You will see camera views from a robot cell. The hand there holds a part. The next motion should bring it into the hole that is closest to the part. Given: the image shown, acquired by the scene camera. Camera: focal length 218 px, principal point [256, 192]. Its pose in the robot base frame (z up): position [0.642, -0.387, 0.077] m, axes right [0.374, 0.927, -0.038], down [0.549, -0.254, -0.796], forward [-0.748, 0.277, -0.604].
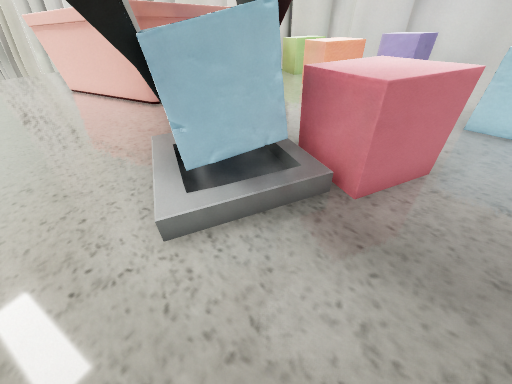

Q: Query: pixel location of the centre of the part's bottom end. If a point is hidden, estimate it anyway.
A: [225, 136]
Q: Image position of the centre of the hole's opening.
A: [230, 153]
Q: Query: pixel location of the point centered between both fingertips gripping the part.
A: [211, 92]
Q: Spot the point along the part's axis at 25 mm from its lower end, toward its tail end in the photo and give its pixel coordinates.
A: [215, 96]
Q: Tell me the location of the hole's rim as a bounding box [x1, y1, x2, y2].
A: [172, 128, 301, 195]
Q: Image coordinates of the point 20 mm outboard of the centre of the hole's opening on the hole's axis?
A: [226, 122]
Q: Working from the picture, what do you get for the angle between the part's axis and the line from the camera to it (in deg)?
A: 67.6
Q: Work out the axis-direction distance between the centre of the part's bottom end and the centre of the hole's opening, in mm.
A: 7
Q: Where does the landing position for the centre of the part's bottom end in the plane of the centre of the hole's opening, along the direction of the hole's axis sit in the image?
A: [226, 147]
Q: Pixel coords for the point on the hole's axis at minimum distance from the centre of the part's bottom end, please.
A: [229, 142]
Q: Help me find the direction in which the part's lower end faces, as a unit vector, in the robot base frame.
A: [0.02, 0.12, -0.99]
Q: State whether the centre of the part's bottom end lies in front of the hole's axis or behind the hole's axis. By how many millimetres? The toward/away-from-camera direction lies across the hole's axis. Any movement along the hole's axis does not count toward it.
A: 10 mm behind
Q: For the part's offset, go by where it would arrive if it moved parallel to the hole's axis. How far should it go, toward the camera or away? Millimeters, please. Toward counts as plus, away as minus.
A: +10 mm
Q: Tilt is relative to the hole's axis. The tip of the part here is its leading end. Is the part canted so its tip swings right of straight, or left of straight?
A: Right
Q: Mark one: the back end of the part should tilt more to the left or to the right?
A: right
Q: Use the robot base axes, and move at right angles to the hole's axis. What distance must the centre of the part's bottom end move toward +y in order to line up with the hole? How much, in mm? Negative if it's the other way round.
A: -1
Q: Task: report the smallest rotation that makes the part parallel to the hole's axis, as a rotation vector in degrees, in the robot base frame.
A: [-7, 1, 0]
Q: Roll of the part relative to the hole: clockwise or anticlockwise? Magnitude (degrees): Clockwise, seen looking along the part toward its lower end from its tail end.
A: 0.7° clockwise
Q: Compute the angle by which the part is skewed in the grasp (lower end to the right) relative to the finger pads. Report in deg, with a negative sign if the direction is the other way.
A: +0.5
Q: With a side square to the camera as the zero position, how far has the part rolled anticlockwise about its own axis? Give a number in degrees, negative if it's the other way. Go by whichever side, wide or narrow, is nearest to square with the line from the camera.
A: +9.1
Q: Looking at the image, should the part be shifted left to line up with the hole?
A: No
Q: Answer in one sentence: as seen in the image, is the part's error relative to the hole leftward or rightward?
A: Its error is leftward.
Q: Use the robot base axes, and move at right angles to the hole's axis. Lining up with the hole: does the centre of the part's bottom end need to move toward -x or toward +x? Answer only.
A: +x
